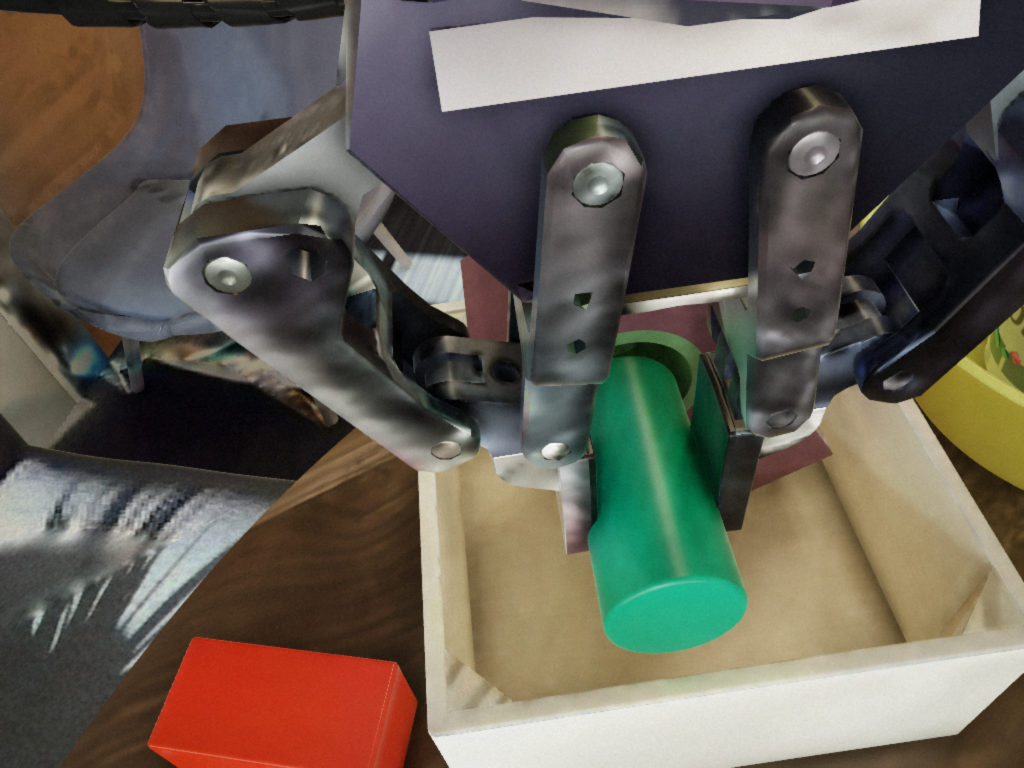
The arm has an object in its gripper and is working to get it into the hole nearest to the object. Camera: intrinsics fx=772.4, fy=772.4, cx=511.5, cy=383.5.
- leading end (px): (619, 396)
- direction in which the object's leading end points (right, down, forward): [-0.10, -0.70, 0.71]
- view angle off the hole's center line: 50.8°
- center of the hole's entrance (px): (625, 389)
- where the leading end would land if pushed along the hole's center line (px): (618, 391)
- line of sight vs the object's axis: 47.5°
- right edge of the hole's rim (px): (692, 371)
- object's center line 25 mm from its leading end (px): (641, 474)
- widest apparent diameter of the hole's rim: 136 px
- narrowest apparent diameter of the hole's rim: 85 px

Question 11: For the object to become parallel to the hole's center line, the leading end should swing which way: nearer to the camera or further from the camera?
nearer

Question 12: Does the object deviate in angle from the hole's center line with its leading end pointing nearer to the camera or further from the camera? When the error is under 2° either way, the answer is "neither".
further

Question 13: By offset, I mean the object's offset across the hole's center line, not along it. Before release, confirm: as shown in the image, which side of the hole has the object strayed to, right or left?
Left
